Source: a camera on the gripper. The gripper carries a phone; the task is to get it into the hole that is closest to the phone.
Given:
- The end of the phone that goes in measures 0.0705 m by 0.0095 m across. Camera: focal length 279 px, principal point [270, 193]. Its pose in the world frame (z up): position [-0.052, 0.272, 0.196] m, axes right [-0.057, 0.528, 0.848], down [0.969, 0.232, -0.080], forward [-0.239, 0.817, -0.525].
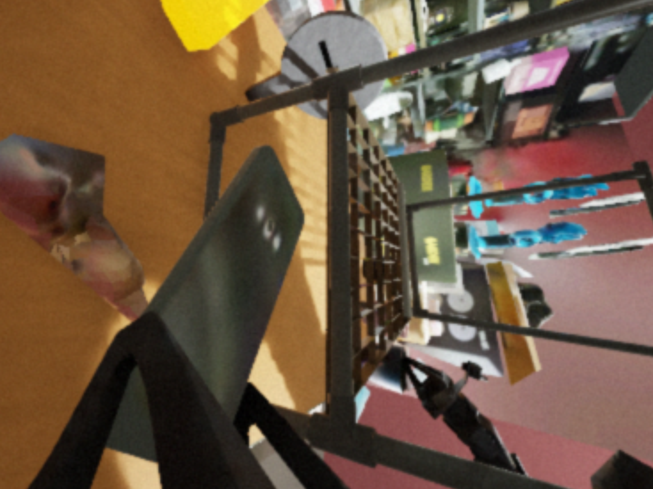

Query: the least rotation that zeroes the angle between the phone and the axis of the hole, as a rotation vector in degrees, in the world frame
[0, 0, 3]
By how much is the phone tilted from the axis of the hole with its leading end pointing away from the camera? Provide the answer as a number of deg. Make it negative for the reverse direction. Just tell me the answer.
+2
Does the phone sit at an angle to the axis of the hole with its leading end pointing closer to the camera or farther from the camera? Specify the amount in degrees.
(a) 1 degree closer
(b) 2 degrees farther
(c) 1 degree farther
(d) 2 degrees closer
b
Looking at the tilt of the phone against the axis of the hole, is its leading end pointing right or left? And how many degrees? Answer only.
2 degrees right
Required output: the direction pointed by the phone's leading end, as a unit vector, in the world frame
[-0.83, 0.55, 0.01]
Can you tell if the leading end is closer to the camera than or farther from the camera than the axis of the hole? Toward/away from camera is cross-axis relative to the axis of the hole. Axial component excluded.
closer
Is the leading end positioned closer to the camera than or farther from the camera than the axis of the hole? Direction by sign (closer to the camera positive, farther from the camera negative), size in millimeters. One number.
+4.5
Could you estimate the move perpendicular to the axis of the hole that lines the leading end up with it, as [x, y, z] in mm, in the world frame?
[1.9, 3.2, -2.5]
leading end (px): [284, 182]
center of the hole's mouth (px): [330, 74]
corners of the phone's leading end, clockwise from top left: [260, 146], [272, 144], [305, 212], [294, 213]
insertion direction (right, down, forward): [0.32, -0.71, 0.63]
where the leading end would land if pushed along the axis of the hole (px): [331, 70]
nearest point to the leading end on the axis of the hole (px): [283, 186]
